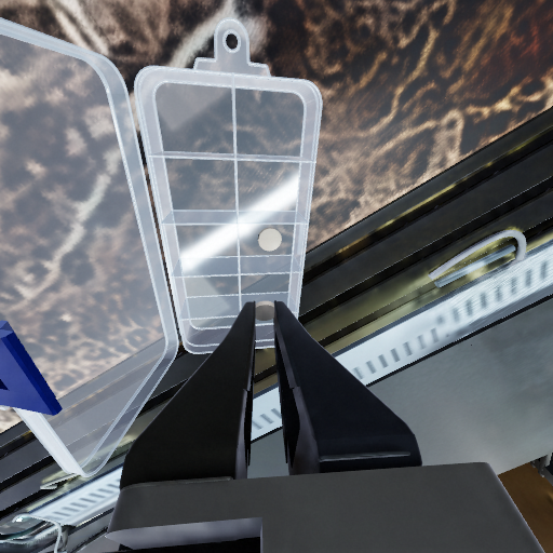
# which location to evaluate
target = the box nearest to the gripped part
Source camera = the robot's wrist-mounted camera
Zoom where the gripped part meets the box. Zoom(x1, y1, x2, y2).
zoom(190, 230, 350, 390)
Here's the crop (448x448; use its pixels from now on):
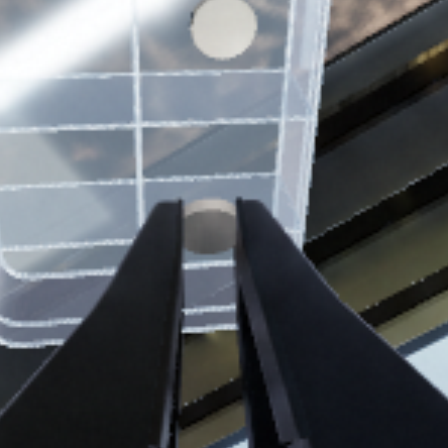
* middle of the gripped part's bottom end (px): (208, 216)
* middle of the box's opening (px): (226, 181)
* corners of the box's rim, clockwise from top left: (141, 127), (312, 119), (300, 228), (144, 238)
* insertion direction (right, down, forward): [-0.16, -0.50, 0.85]
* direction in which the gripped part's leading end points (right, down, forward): [-0.08, -0.67, 0.73]
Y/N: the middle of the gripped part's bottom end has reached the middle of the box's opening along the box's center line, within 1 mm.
no
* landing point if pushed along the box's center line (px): (204, 195)
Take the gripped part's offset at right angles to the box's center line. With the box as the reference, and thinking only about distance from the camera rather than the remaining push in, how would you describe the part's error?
Further from the camera than the target
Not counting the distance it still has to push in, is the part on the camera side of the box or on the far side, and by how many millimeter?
On the far side, 2.0 mm.
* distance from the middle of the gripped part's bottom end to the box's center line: 4.9 mm
